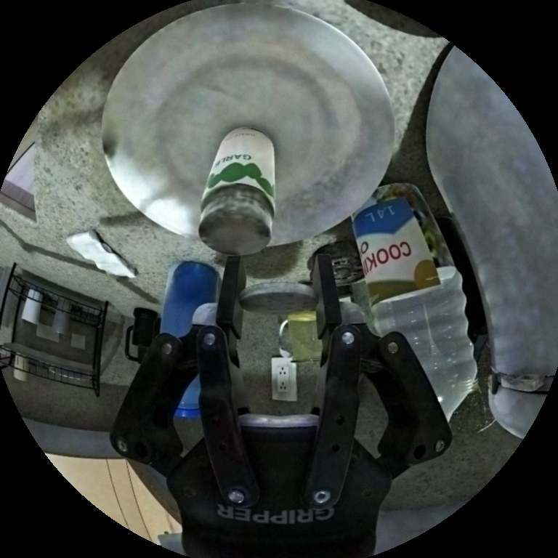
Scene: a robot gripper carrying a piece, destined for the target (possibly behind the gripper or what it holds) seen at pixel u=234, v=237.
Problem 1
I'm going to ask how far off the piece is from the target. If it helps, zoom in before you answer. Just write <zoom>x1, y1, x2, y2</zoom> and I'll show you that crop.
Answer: <zoom>130, 110, 420, 400</zoom>
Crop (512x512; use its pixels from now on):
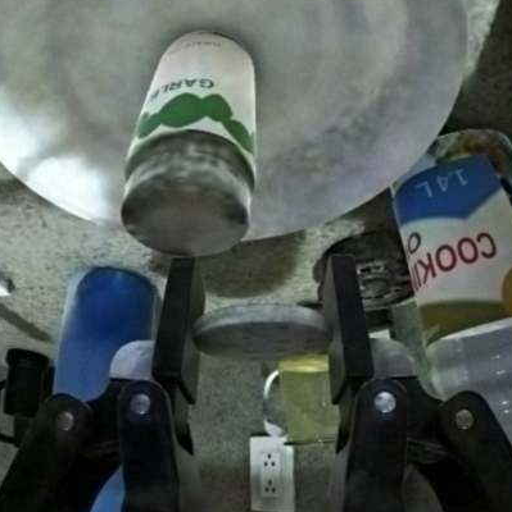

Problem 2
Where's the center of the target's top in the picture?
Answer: (184, 225)

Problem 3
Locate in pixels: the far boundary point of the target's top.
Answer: (188, 258)

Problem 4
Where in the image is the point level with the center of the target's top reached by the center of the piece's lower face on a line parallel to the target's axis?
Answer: (259, 230)

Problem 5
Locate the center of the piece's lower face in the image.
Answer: (262, 329)

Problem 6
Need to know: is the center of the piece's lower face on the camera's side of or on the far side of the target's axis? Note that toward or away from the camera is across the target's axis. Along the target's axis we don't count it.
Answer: far side

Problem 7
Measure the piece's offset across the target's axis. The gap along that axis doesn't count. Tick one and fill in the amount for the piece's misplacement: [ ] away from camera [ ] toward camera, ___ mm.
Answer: Away from camera, 1.5 mm

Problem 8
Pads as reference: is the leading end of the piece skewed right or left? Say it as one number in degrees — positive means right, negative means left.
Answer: -1

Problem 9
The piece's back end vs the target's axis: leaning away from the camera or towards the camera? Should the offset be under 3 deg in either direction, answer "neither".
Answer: neither

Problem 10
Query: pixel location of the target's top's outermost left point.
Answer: (121, 224)

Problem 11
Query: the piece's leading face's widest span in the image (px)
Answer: 141

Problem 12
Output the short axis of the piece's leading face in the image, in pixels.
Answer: 48

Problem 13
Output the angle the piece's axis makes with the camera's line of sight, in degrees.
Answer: 71

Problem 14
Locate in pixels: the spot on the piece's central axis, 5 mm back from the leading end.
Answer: (262, 346)

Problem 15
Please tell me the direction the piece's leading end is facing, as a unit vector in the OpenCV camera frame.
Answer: [-0.01, -0.91, 0.41]
